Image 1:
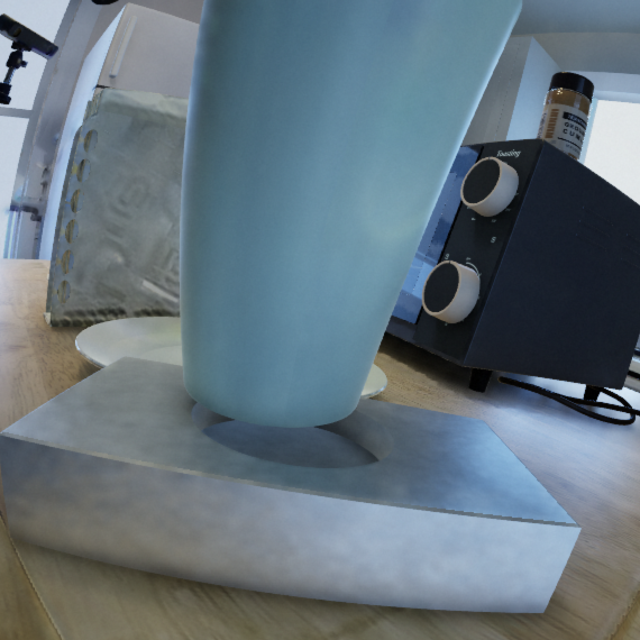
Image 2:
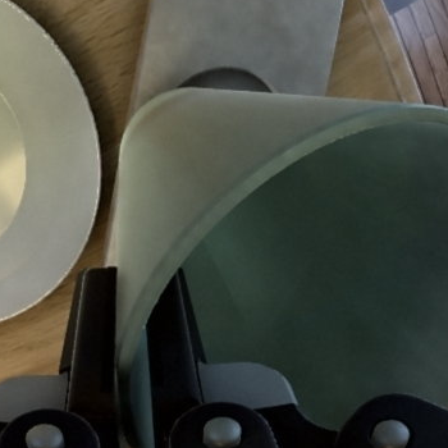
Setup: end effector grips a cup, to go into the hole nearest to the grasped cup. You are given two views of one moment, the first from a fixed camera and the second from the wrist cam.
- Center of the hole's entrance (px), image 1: (293, 422)
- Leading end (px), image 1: (271, 387)
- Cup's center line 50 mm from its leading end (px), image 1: (300, 223)
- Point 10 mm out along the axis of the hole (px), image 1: (299, 388)
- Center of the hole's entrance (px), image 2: (225, 136)
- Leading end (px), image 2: (186, 154)
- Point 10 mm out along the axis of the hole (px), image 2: (230, 142)
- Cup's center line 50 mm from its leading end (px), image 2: (227, 199)
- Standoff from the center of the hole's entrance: 4.4 mm
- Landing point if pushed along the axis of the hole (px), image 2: (185, 151)
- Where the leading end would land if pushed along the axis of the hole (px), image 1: (269, 401)
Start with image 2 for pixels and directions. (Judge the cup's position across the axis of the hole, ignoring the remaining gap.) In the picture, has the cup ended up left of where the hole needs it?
Yes
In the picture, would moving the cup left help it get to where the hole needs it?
No
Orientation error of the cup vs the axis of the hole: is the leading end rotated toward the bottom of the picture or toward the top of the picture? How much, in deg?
Up, 2.0°
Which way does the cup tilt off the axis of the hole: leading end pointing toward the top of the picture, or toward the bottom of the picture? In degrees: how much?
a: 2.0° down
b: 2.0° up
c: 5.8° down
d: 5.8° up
b
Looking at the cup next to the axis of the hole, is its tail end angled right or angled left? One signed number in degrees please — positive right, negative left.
5.9
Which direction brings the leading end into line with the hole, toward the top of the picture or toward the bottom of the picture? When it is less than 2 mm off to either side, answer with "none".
Up
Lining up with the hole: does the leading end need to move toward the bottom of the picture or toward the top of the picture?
Up
